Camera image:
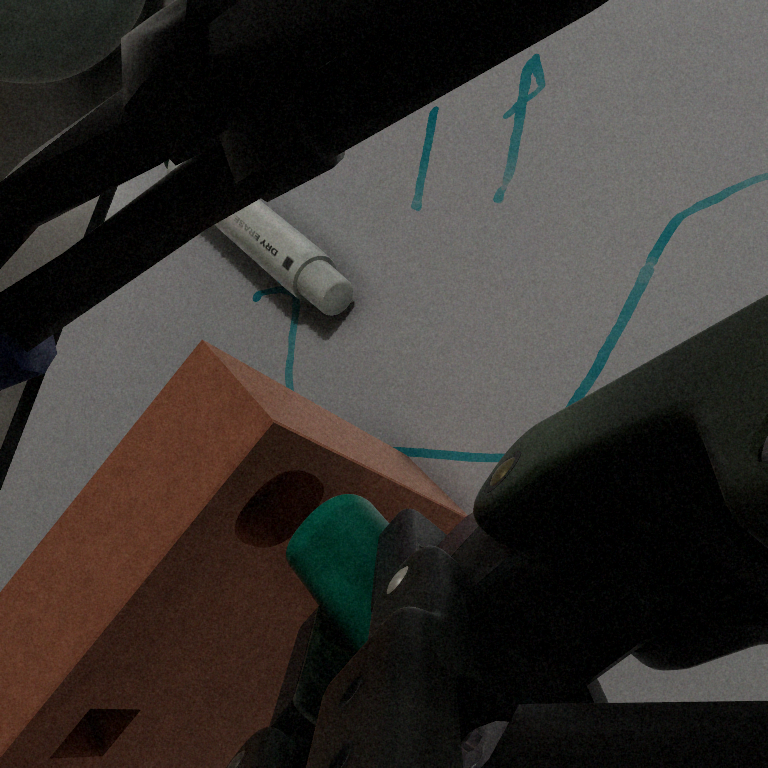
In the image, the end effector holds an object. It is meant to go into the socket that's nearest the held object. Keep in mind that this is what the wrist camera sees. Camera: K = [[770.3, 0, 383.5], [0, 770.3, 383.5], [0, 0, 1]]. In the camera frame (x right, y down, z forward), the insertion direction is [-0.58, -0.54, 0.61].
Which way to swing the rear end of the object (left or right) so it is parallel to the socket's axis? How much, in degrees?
0 degrees

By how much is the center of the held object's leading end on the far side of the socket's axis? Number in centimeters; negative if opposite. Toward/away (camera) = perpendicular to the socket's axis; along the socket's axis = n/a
-0.40

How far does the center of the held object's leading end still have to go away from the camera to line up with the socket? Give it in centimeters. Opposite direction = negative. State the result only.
0.40

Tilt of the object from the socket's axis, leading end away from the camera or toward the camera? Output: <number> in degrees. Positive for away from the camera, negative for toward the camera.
1

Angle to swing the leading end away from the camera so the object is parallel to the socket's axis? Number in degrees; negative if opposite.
-1

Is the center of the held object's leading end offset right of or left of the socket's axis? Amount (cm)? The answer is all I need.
right, 0.46 cm

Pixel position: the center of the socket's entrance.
[280, 509]

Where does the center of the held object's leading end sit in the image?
[330, 533]

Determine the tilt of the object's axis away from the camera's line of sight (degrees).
57 degrees

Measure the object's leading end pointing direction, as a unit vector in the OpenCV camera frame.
[-0.57, -0.53, 0.63]

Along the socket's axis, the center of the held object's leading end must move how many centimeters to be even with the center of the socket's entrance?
1.44 cm

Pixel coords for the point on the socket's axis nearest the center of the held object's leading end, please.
[318, 557]

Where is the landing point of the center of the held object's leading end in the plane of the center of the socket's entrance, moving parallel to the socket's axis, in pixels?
[291, 485]
